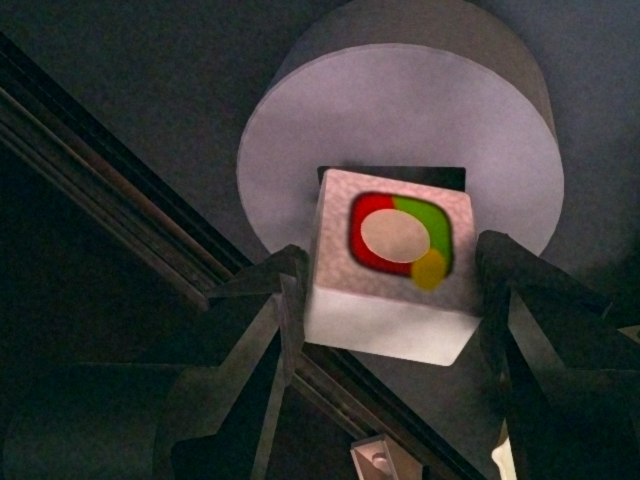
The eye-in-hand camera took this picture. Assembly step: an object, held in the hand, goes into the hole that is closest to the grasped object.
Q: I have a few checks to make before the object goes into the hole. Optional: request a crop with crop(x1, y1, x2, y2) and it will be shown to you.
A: crop(260, 100, 530, 370)
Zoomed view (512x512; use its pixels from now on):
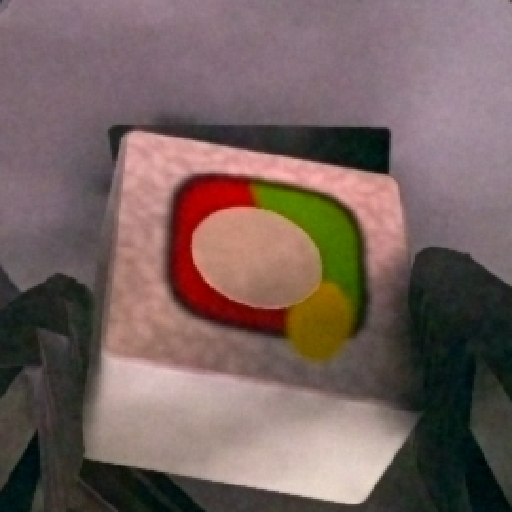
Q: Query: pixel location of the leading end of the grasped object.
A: (244, 203)
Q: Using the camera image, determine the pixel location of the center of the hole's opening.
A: (248, 192)
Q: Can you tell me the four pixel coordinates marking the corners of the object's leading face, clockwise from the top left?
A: (124, 124), (401, 174), (351, 274), (101, 230)
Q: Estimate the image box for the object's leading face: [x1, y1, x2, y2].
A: [101, 124, 401, 274]
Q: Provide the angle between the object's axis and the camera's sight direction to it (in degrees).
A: 46 degrees
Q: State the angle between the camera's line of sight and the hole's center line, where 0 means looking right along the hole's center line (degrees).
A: 37 degrees
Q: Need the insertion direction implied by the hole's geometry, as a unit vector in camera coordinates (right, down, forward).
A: [0.20, -0.64, 0.74]
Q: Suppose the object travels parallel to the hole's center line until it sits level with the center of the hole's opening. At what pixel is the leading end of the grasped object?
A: (249, 179)
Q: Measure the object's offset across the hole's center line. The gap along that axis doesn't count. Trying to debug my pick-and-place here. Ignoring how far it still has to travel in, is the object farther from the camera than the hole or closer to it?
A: Closer
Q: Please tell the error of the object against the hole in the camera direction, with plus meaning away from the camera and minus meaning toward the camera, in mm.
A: -2.3 mm
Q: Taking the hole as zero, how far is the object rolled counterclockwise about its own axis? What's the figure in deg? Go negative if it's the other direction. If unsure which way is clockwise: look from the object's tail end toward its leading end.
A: -17
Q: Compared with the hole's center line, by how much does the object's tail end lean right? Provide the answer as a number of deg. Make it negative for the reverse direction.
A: 6
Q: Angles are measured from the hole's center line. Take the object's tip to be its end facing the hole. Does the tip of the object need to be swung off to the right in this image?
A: Yes.
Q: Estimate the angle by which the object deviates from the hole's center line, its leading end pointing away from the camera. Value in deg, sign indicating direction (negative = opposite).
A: -8
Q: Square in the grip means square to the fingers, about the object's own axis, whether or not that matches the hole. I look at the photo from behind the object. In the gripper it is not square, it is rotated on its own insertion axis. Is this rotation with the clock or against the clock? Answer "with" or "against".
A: with
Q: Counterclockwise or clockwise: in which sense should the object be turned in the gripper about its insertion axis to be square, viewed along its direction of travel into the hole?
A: Counterclockwise
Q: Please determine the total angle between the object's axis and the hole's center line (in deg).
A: 10 degrees
